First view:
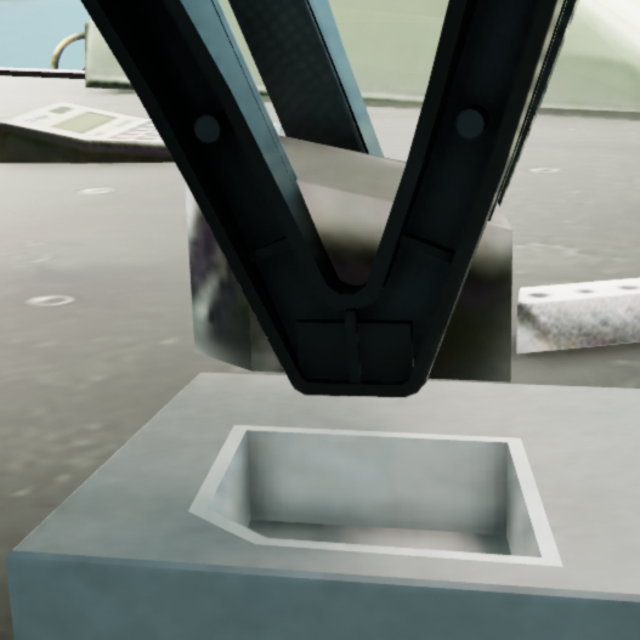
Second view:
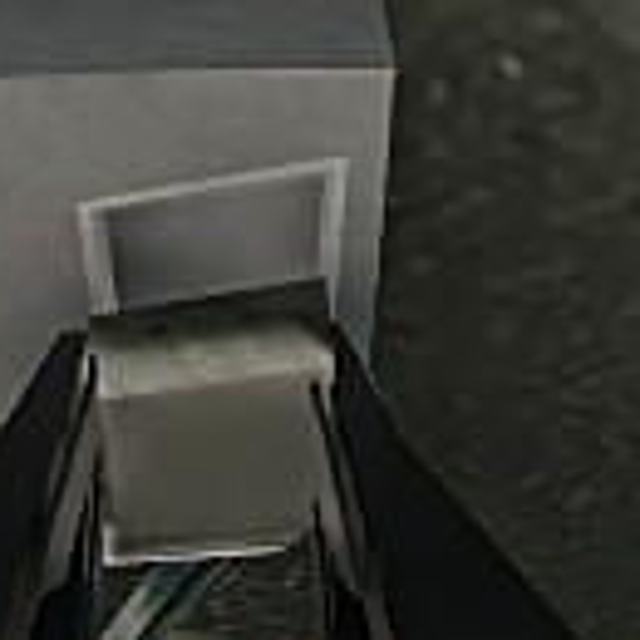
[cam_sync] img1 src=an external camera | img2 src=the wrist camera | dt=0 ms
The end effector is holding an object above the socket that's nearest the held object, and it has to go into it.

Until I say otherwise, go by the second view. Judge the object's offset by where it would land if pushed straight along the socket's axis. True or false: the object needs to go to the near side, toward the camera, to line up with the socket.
True
